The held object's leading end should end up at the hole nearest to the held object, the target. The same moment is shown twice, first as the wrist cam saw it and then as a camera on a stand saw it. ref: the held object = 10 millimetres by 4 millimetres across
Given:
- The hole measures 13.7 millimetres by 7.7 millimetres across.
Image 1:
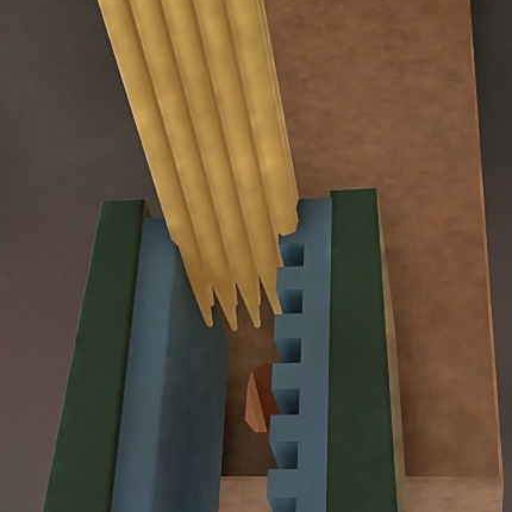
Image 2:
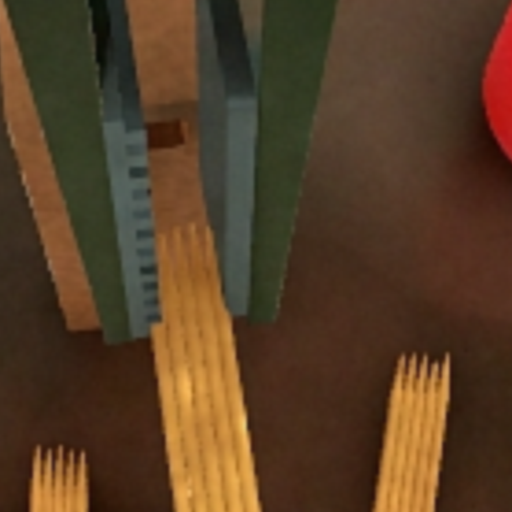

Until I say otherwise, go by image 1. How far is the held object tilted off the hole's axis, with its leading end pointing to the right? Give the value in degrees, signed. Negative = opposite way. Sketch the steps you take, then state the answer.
Leading end at (259, 319)
30 mm back along its center line: (197, 60)
If it were straight, that would be at (201, 59)
The difference has a component of 4.2 px to the left
At about 14.86 px/mm, that's 4.2 / 14.86 = 0.3 mm
Its tail end leans asin(0.3 / 30) = 1° that way, so its leading end points to the right
Answer: 1

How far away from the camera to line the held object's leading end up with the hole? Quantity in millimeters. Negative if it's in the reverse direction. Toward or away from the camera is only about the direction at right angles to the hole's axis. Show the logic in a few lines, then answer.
Image 1: leading end at (259, 319), hole at (318, 396)
Image 2: leading end at (175, 227), hole at (135, 138)
Let g be the gap along the axis, d the offset away from image 1's camera, and s the offset to the right in image 1
s ≈ -3.8 mm
In image 1 it looks 7.3 mm out along the axis: 0.54 g + 0.84 d + 0.03 s = 7.3
In image 2 it looks 11.9 mm out along the axis: 0.88 g + 0.46 d + 0.09 s = 11.9
Solving: g = 14.0 mm, d = -0.2 mm
Answer: 0.2

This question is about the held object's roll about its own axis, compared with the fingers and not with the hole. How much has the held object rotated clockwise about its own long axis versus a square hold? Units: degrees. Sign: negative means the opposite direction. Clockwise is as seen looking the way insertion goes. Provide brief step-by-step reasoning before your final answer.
Across its leading end, its midline runs from (209, 321) to (310, 317)
Square in the fingers, that would run from (209, 320) to (310, 317)
So it's rolled about 1° anticlockwise
Answer: -1

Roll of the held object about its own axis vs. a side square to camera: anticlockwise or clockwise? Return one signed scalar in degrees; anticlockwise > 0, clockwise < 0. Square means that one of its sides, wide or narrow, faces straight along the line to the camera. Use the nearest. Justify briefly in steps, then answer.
Across its leading end, its midline runs from (209, 321) to (310, 317)
Square to the camera, that would run from (209, 330) to (309, 307)
So it's rolled about 14° clockwise
Answer: -14
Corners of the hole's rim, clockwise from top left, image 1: (249, 363), (392, 361), (392, 431), (243, 432)
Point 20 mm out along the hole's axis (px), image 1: (295, 265)
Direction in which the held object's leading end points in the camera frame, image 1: [0.19, 0.63, 0.76]
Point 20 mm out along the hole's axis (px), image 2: (153, 277)
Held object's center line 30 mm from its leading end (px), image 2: (208, 452)
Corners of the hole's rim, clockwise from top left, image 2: (82, 131), (185, 118), (186, 146), (87, 158)
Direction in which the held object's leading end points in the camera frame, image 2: [-0.13, -0.94, 0.33]
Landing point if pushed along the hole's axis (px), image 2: (163, 132)
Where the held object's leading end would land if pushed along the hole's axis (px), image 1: (278, 405)
